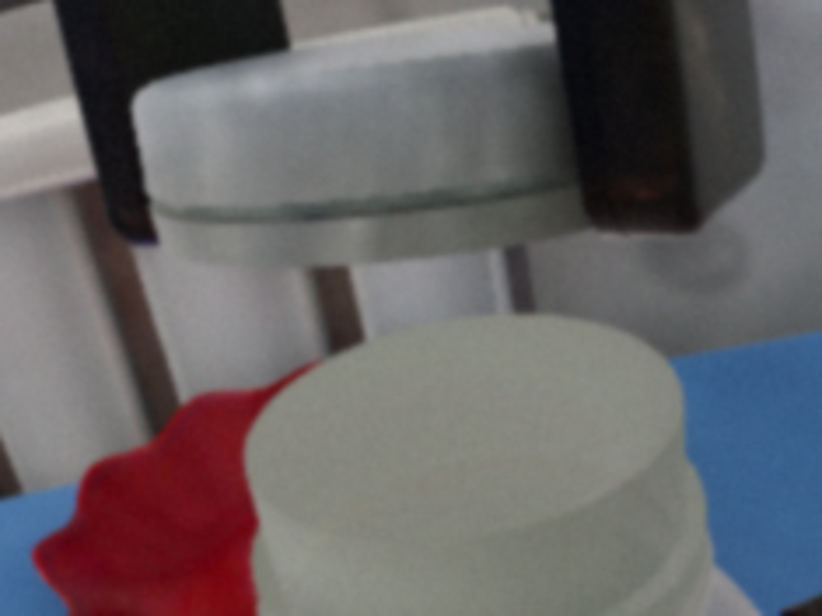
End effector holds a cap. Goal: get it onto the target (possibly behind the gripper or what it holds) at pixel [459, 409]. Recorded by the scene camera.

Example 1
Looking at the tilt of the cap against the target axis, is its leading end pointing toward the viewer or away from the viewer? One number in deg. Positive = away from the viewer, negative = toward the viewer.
-6

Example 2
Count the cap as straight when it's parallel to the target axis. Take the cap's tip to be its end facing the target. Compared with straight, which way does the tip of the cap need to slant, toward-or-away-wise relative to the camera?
Away from the camera

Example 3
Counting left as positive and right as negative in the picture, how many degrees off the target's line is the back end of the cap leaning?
-4°

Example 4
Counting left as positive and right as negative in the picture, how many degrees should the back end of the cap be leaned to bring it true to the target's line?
4°

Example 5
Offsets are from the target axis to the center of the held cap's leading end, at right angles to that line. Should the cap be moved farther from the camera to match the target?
No
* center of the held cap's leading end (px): (411, 198)
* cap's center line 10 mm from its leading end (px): (394, 70)
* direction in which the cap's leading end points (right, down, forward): [0.16, 0.87, 0.47]
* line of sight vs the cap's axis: 79°
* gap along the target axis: 16 mm
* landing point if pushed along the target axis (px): (447, 376)
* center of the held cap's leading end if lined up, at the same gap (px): (423, 220)
